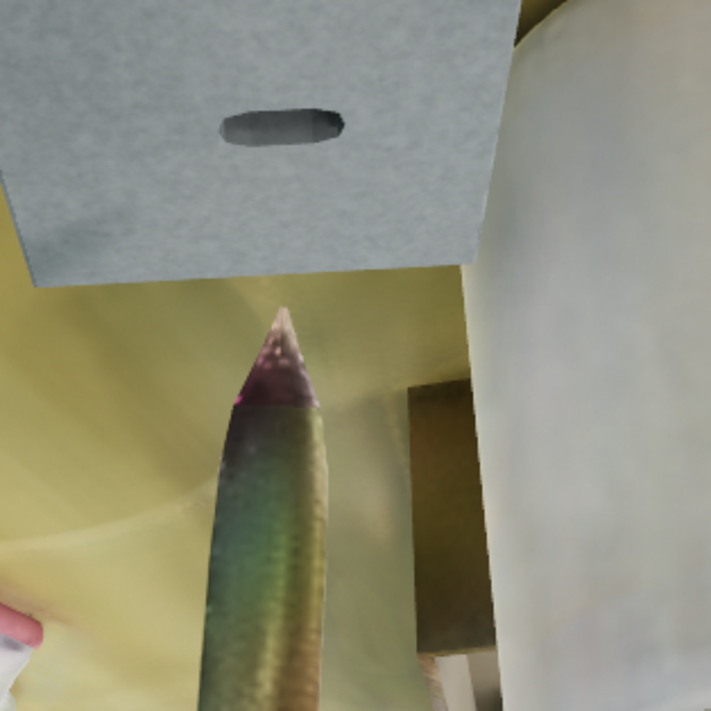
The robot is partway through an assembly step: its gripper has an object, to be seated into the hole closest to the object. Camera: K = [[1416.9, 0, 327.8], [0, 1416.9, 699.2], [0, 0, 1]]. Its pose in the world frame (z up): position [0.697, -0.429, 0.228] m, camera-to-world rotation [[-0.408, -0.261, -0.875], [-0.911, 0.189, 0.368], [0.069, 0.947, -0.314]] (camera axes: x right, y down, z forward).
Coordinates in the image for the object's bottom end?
(283, 307)

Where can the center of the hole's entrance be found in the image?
(281, 127)

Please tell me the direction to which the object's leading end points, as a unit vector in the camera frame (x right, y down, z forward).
[0.05, -0.96, 0.26]

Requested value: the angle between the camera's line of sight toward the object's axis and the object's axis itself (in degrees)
60°

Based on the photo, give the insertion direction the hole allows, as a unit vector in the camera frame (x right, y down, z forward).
[-0.07, -0.95, 0.31]

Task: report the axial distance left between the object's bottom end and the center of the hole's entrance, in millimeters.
29.7 mm

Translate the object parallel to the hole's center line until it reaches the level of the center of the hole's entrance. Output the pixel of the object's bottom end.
(271, 127)

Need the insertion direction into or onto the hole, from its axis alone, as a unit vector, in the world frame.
[0.00, 0.00, -1.00]

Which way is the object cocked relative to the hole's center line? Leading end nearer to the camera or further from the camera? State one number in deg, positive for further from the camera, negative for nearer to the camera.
-3

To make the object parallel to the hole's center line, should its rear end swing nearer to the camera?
yes

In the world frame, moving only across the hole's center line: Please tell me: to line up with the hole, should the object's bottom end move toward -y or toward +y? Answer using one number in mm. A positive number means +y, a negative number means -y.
-1.3

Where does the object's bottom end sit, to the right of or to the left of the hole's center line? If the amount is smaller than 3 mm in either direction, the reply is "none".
none

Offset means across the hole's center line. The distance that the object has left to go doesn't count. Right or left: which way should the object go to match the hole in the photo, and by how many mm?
Right, 1.5 mm

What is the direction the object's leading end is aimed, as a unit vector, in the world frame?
[0.00, -0.13, -0.99]

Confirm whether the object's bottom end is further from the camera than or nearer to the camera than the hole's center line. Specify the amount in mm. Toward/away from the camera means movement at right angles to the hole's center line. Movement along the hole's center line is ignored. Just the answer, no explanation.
nearer, 0.1 mm
